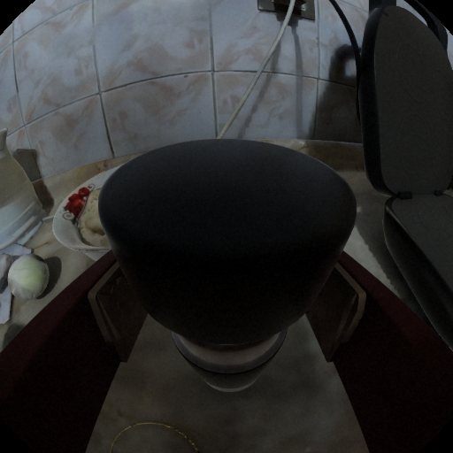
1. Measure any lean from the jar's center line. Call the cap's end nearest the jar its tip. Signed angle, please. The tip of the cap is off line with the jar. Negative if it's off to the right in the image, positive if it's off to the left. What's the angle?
3°

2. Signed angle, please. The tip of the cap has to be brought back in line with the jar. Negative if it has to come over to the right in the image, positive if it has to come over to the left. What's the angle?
-3°
